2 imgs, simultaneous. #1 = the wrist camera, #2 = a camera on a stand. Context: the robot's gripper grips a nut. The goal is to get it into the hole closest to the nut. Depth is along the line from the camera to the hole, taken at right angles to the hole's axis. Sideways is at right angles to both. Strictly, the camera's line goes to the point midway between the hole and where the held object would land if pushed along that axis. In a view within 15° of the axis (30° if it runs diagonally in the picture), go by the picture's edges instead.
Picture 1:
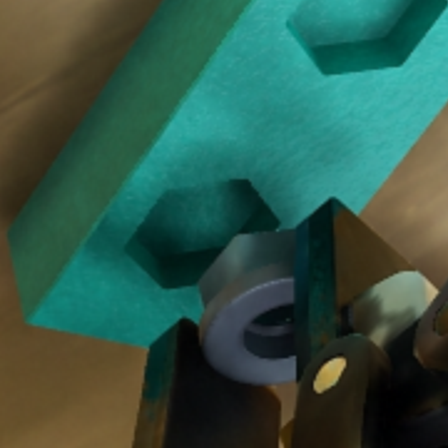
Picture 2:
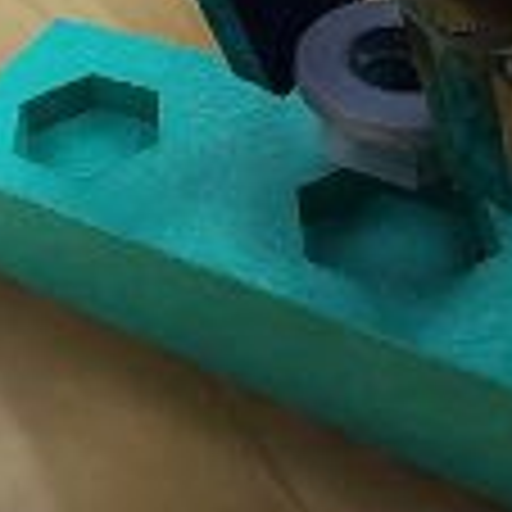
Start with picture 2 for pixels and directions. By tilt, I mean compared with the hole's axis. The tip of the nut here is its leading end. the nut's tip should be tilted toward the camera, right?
yes
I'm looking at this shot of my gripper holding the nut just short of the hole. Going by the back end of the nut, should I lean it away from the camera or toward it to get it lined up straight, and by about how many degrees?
Away from the camera, 4°
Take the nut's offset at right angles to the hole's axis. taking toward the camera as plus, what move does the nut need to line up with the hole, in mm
+8.0 mm
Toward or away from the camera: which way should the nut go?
Toward the camera
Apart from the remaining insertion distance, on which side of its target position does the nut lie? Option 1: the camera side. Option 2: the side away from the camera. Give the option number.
2
